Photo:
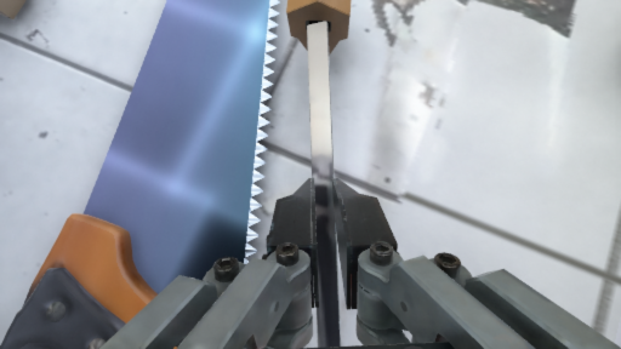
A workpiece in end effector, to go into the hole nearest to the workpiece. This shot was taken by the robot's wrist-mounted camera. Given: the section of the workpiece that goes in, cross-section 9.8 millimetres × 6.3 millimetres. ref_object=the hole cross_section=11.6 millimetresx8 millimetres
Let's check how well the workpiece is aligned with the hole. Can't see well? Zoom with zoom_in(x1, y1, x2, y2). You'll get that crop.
zoom_in(240, 0, 370, 130)
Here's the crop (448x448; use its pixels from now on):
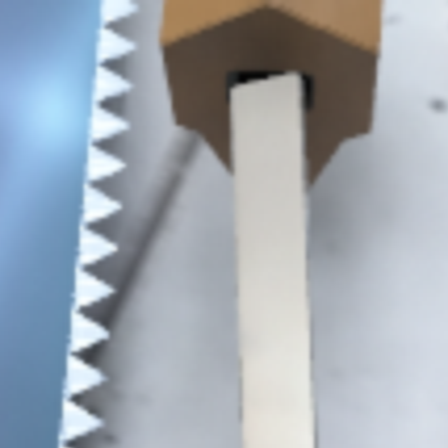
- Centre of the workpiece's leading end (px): [267, 90]
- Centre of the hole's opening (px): [270, 91]
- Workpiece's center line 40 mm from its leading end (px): [278, 371]
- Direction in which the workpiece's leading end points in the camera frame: [-0.03, -0.99, 0.16]
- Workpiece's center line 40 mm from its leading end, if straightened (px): [241, 365]
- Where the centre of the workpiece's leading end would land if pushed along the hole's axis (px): [269, 61]

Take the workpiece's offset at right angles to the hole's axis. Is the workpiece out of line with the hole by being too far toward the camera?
Yes

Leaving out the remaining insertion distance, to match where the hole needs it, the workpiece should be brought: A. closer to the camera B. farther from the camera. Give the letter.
B

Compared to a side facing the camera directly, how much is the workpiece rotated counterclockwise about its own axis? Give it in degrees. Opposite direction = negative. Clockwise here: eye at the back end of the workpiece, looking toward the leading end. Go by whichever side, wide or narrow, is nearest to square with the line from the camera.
6.1

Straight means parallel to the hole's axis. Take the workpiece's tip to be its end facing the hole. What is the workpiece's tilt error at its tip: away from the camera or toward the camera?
The tip is off by 1.9° toward the camera.

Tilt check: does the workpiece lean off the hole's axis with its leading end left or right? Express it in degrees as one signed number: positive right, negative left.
-7.0

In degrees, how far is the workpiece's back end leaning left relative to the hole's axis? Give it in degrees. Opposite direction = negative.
-7.0

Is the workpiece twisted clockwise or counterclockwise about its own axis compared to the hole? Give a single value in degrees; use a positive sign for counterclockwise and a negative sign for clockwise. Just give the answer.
5.7

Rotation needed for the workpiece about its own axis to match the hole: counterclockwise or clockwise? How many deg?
Clockwise, 5.7 degrees
